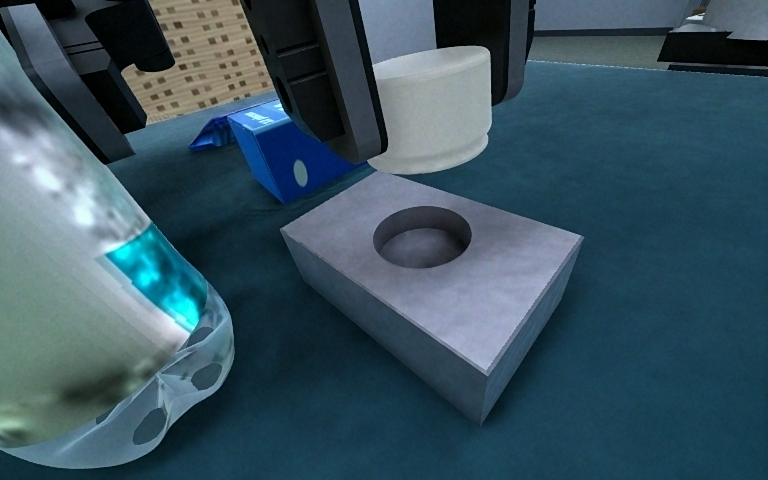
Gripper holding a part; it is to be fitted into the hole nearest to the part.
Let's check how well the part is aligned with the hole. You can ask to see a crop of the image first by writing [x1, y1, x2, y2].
[300, 20, 650, 370]
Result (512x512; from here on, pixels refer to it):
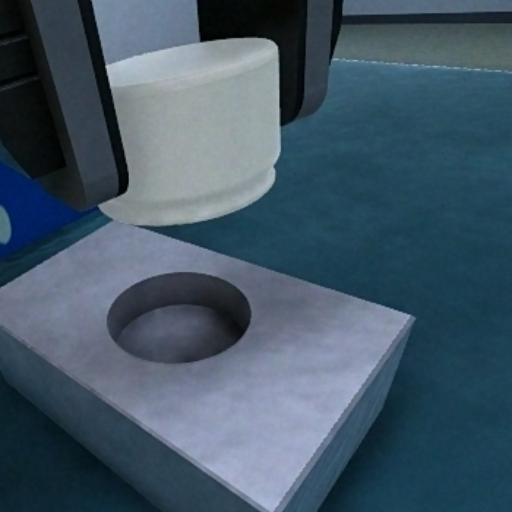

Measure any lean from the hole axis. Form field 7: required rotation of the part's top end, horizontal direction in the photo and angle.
Right, 3°

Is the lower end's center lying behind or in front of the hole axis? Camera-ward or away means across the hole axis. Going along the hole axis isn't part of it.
in front

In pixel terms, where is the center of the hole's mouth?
(176,312)

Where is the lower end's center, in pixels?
(182,185)

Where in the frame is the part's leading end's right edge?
(273,171)

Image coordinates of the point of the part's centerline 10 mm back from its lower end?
(176,124)

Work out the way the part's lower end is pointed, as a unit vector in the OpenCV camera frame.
[0.19, 0.77, 0.60]

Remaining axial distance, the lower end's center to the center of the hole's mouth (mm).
33.1 mm

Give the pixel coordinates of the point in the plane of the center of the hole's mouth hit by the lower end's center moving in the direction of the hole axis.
(191,330)

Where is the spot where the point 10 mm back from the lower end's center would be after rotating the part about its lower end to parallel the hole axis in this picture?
(179,124)

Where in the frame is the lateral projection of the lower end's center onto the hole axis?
(164,173)

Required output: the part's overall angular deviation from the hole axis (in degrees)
3
